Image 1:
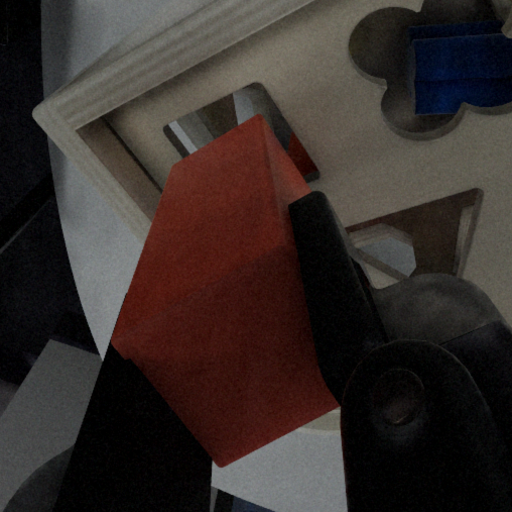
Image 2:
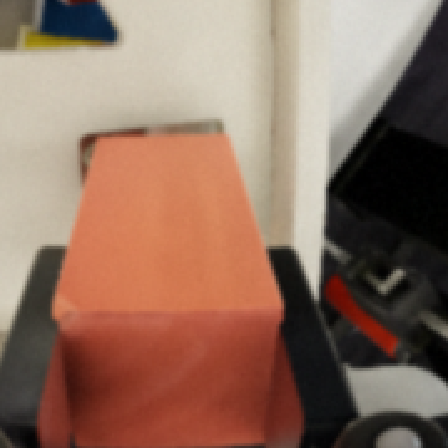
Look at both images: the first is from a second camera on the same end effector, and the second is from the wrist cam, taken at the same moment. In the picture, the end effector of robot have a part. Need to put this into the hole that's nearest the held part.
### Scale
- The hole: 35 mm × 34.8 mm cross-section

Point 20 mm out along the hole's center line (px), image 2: (185, 231)
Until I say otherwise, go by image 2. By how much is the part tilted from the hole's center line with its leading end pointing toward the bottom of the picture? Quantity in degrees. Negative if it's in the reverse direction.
-5
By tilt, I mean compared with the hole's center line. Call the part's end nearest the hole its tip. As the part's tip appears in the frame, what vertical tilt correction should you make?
Tip tilted down
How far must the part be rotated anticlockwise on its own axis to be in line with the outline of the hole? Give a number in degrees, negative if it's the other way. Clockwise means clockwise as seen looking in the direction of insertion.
-1
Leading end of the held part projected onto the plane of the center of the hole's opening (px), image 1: (249, 162)
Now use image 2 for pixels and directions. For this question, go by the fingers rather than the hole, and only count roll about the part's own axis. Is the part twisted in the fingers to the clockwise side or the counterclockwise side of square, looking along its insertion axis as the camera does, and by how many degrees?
the counterclockwise side, 2 degrees
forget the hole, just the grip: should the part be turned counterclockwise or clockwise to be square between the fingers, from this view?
clockwise
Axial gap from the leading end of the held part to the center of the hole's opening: 7.8 mm
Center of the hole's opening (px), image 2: (156, 196)
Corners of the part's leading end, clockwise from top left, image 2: (96, 135), (229, 130), (228, 243), (105, 248)
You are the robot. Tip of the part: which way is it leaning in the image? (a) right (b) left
a
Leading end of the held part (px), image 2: (165, 193)
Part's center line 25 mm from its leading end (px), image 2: (167, 254)
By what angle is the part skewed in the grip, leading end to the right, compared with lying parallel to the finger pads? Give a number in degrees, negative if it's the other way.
0
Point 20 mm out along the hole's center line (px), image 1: (223, 199)
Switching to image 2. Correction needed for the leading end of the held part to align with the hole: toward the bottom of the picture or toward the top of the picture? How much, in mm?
Down, 4.1 mm
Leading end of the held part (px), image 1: (243, 179)
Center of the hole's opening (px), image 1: (240, 152)
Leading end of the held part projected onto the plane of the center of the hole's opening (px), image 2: (154, 181)
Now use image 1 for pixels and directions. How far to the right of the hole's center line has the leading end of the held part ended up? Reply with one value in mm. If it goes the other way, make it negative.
3.2
